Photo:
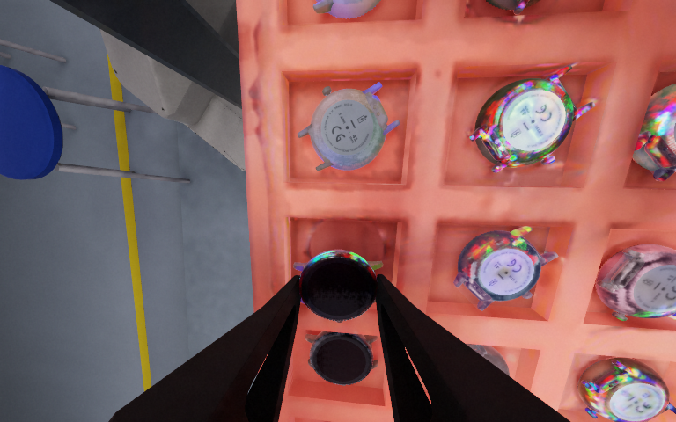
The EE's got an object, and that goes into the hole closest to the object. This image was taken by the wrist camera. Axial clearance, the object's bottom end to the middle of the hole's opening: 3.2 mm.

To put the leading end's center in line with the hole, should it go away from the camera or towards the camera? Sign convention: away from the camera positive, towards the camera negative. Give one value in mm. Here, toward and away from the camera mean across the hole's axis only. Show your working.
Leading end at (338, 278), hole at (339, 264)
Gap along the axis ≈ 3.2 mm
Pushed straight in, it lands at (338, 275)
Its miss has a component of 10.7 px away from the camera
Scale that way ≈ 1.54 px/mm
Offset = 10.7 / 1.54 = 6.9 mm
So: -6.9
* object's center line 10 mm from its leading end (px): (337, 289)
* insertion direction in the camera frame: [0.09, -0.18, 0.98]
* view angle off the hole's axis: 26°
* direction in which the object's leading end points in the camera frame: [0.03, -0.25, 0.97]
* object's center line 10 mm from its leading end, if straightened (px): (336, 287)
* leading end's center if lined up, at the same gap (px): (339, 267)
